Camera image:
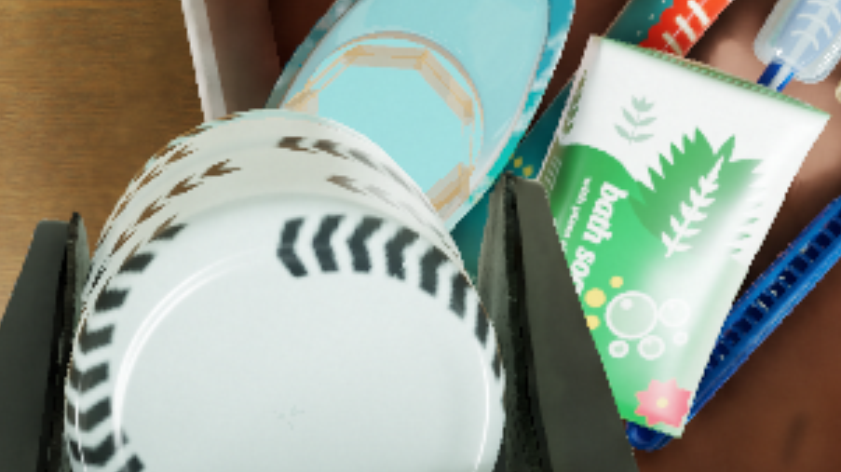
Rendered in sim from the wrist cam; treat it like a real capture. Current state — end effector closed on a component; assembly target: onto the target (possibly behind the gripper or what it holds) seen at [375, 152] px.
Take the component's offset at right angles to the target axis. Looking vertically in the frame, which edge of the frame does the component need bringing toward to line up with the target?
The top edge

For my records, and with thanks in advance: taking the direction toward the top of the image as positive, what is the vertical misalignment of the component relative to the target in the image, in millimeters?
-6.3 mm

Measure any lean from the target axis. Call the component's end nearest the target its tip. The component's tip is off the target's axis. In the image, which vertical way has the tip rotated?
Up

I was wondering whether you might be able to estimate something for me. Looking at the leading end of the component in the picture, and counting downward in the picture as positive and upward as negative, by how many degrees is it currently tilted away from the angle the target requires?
-3°

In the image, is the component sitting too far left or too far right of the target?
Left

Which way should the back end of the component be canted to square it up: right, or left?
It should be canted left.
